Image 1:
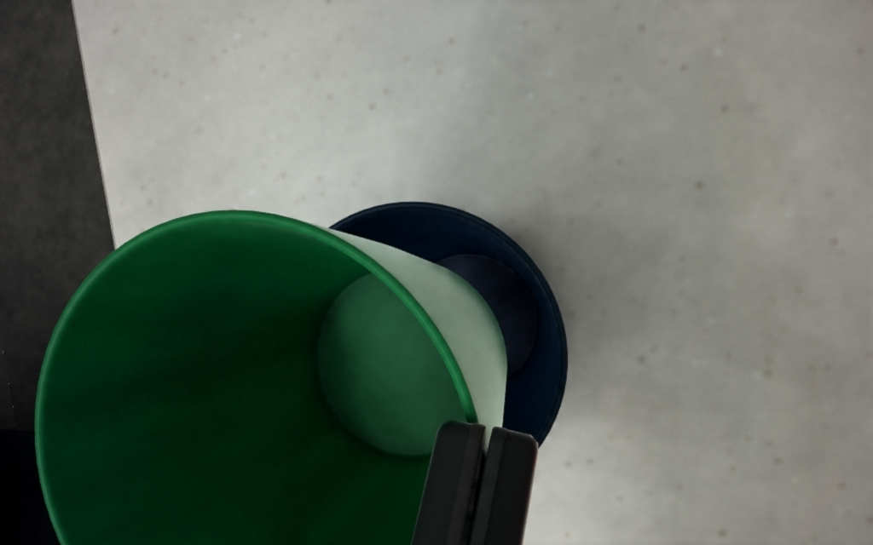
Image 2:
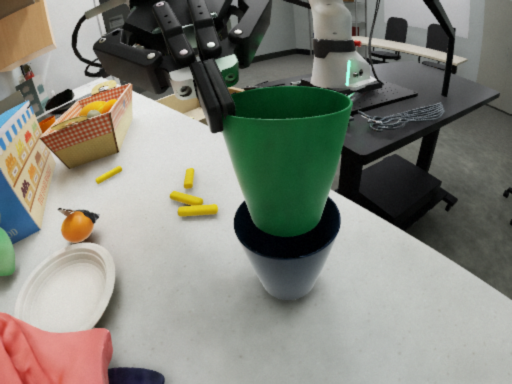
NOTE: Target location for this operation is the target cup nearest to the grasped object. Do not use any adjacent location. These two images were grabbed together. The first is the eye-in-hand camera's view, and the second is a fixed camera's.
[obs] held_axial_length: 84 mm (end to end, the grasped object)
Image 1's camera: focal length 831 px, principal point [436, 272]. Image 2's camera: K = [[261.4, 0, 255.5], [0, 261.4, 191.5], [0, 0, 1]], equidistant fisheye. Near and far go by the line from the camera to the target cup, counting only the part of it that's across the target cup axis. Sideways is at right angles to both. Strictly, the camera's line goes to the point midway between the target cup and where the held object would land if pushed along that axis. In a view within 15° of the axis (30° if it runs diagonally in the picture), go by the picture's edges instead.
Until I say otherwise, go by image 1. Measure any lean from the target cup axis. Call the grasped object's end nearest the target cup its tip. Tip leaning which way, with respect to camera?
Toward the camera.
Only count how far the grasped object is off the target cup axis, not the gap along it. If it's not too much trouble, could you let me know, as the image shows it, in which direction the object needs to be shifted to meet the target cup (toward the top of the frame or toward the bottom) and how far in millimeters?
Toward the top of the frame, 0.7 mm
